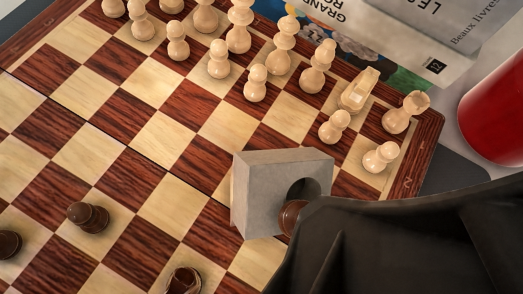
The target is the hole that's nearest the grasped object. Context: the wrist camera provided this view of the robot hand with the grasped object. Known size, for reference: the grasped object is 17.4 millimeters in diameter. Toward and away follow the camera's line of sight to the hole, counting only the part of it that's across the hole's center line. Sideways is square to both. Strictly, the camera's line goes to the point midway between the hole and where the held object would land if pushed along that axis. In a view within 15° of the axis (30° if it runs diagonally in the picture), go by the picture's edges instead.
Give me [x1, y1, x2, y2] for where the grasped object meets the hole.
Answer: [210, 160, 330, 280]
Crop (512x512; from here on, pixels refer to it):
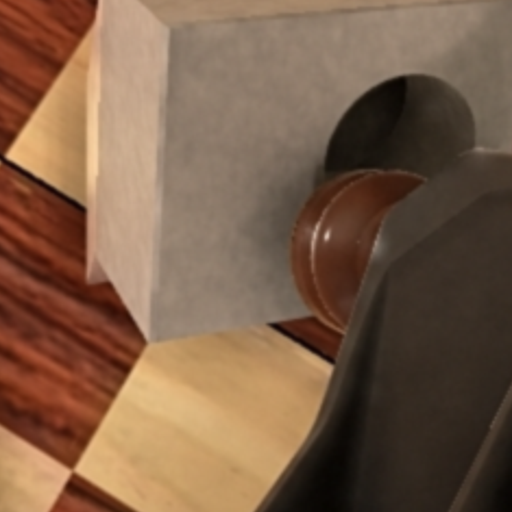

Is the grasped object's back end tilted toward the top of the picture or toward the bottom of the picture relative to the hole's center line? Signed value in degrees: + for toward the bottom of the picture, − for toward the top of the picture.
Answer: -15

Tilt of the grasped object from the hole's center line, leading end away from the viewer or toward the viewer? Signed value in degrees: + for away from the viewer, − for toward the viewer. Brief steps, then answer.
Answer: Leading end at (365, 251)
10 mm back along its center line: (408, 260)
If it were straight, that would be at (411, 299)
The difference has a component of 22.5 px toward the viewer
At about 7.77 px/mm, that's 22.5 / 7.77 = 2.9 mm
Its back end leans asin(2.9 / 10) = 17° that way, so its leading end points away from the viewer
So: 17
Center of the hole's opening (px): (401, 154)
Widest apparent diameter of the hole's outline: 170 px
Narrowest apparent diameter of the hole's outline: 136 px
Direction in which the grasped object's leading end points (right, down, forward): [-0.33, 0.12, 0.93]
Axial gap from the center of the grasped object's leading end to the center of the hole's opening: 6.3 mm
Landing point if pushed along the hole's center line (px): (338, 224)
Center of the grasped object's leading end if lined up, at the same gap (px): (430, 178)
